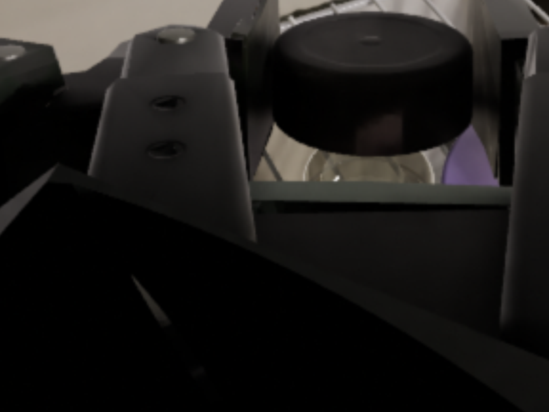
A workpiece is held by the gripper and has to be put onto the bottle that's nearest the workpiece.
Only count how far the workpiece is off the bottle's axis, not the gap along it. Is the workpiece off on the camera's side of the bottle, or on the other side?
the camera's side
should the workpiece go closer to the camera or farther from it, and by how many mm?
farther from the camera, 13.3 mm
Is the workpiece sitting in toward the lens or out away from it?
in
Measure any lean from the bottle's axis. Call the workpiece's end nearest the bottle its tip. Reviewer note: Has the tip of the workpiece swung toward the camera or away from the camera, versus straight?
The tip has swung 21.6° toward the camera.
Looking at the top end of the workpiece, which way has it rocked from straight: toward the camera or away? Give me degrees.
Away from the camera, 21.6°
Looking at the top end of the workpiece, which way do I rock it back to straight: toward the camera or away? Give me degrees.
Toward the camera, 21.6°
